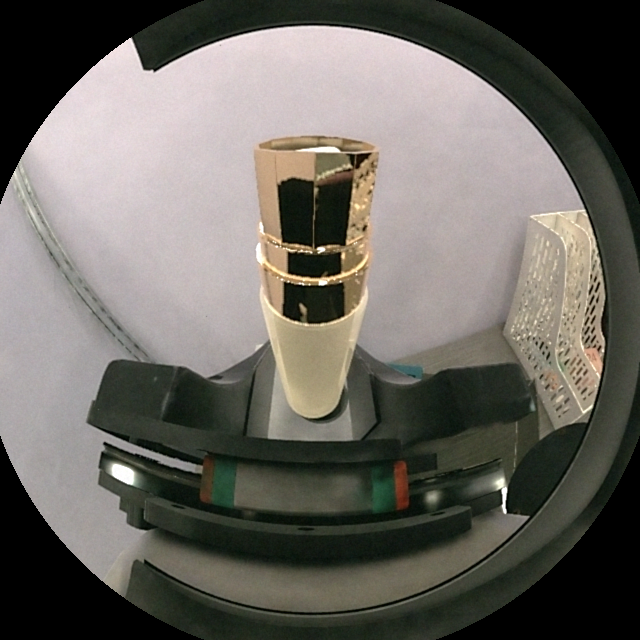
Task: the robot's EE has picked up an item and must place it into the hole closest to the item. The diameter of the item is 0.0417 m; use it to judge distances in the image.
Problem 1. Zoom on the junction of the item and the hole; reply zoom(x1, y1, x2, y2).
zoom(160, 220, 400, 460)
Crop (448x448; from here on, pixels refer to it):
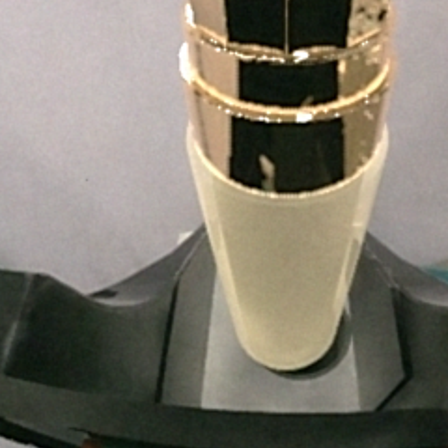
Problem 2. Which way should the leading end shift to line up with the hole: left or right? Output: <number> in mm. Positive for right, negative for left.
6
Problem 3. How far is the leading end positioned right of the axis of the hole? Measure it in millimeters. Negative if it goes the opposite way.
-6
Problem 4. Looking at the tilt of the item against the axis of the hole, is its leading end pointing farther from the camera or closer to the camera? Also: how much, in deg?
Closer, 1°
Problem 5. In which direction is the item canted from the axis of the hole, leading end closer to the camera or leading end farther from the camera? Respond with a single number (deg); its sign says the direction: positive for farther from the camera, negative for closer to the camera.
-1
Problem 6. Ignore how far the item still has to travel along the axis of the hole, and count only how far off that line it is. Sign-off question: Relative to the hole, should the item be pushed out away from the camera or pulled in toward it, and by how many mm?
Out away from the camera, 3 mm
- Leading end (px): [285, 322]
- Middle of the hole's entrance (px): [300, 330]
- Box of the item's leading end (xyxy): [236, 278, 335, 370]
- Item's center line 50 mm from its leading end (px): [286, 267]
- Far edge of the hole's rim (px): [301, 288]
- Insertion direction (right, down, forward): [-0.02, 0.61, 0.79]
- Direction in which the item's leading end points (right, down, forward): [-0.03, 0.62, 0.78]
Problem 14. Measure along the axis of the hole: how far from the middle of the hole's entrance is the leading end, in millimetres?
Can't tell exactly from this far: probably 5 to 26 mm. A closer look would settle it.
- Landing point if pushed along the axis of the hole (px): [285, 336]
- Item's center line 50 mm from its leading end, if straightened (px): [285, 269]
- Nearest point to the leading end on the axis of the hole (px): [301, 315]
